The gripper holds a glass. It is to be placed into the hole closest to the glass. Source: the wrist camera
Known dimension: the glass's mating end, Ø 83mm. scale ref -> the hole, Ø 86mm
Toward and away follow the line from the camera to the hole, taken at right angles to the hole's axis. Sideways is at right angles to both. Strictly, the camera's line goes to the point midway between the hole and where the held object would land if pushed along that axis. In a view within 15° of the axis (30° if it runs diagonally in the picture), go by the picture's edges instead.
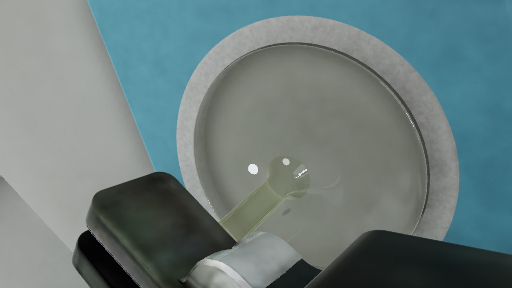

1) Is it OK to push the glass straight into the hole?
Not yet. Shift the glass 1.6 mm to the far side. Then slide it straight in.
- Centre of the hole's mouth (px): (297, 168)
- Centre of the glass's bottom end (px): (297, 168)
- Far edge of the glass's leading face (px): (231, 231)
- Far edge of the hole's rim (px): (230, 232)
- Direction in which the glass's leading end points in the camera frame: [0.45, -0.30, 0.84]
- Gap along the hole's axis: 2.3 mm
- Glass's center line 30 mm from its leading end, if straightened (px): (258, 206)
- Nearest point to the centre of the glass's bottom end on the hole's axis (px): (294, 171)
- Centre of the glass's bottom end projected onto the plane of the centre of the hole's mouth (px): (300, 166)
